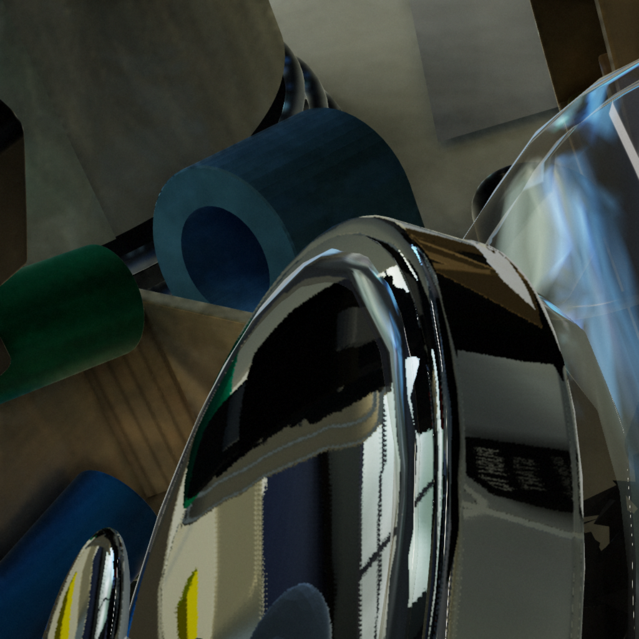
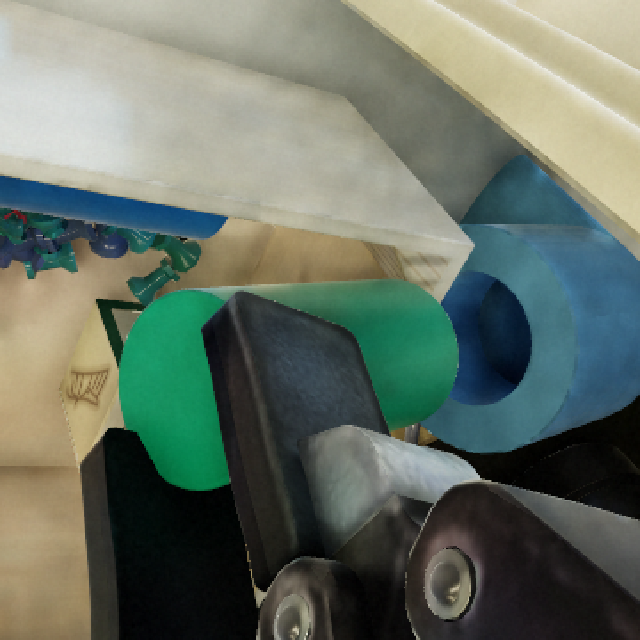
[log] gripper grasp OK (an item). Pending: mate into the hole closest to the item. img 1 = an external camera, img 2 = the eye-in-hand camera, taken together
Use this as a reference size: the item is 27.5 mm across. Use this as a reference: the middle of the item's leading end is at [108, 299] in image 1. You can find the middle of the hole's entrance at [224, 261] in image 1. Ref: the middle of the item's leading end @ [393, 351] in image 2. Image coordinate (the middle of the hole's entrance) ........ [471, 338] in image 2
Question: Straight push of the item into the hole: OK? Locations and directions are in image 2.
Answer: Not yet. Swing the item's tail end 7 degrees farther from the camera, pivoting on its leading end. Move the item 5.8 mm farther from the camera. Then slide it straight in.
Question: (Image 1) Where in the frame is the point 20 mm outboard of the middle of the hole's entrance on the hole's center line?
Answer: [170, 291]
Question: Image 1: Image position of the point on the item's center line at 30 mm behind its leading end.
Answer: [6, 336]
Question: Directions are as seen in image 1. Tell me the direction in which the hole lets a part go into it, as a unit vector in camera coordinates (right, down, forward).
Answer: [0.63, -0.39, 0.67]
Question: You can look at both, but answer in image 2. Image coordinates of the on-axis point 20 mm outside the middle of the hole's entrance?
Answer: [419, 346]
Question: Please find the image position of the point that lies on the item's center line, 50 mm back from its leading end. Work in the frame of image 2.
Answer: [218, 383]
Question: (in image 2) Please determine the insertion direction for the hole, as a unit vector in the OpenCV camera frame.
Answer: [0.64, 0.02, 0.76]
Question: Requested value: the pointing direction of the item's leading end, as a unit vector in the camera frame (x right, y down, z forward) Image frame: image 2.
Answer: [0.55, 0.03, 0.83]
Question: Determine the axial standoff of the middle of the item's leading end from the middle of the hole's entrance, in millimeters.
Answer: 36.3 mm
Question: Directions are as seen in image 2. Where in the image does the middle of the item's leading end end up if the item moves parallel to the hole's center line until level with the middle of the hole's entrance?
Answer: [493, 335]
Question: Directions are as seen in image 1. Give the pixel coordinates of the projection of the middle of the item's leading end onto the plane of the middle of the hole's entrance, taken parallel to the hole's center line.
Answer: [210, 244]
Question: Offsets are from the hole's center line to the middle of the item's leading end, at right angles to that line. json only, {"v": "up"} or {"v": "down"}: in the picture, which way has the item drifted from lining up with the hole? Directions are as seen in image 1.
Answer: {"v": "up"}
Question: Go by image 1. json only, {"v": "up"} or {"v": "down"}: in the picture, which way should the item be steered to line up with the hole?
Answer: {"v": "down"}
